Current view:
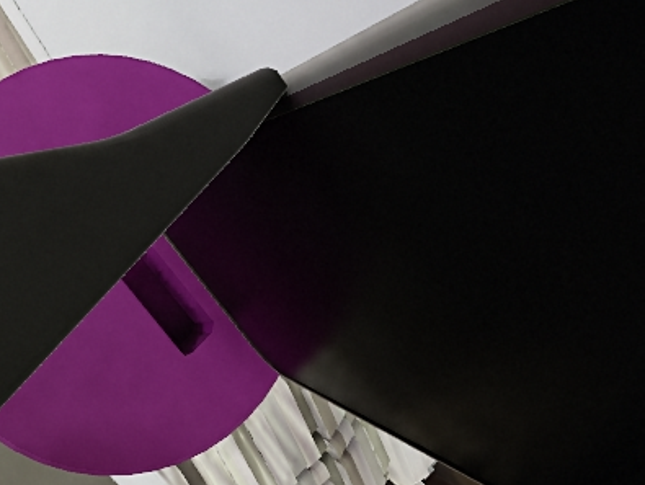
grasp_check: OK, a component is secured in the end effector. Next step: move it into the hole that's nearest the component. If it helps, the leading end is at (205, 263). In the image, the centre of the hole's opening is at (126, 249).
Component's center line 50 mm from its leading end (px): (282, 278)
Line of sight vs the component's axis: 20 degrees
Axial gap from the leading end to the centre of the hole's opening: 0.0330 m
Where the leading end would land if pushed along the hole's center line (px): (164, 272)
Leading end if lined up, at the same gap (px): (161, 236)

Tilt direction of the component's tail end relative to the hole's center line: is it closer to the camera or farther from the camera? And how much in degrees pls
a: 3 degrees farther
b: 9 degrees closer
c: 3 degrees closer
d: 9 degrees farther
b

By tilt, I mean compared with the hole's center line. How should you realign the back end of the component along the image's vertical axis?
Tilt it up

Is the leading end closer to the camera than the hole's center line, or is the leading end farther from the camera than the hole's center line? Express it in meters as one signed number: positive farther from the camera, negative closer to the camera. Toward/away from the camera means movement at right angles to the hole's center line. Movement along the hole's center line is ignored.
0.0114
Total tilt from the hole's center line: 12 degrees
